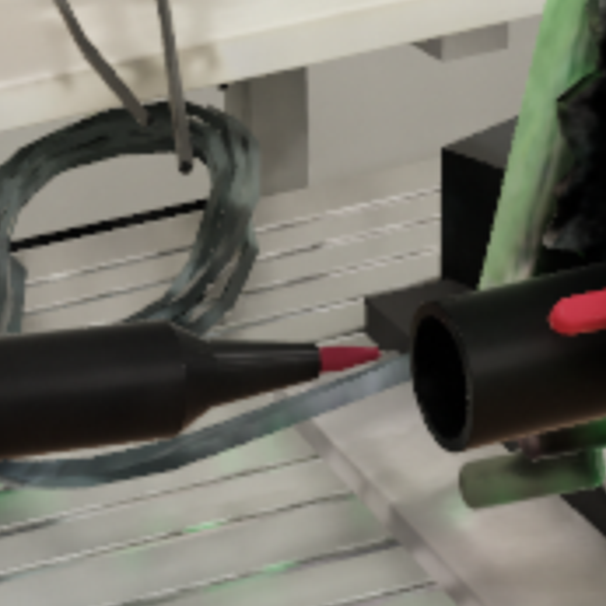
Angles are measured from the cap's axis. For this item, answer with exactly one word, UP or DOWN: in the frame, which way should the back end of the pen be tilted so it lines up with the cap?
DOWN

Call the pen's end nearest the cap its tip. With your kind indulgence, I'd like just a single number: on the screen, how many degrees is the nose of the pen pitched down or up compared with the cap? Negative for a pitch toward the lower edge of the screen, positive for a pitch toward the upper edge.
-6°

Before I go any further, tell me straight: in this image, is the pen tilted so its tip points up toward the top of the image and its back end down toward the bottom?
No

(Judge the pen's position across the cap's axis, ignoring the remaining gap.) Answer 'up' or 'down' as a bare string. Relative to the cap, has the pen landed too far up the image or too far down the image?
up

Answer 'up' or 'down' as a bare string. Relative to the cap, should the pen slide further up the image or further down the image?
down

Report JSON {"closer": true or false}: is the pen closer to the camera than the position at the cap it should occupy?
{"closer": false}

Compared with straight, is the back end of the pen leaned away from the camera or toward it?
Toward the camera

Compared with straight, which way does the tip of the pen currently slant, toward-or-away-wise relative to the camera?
Away from the camera
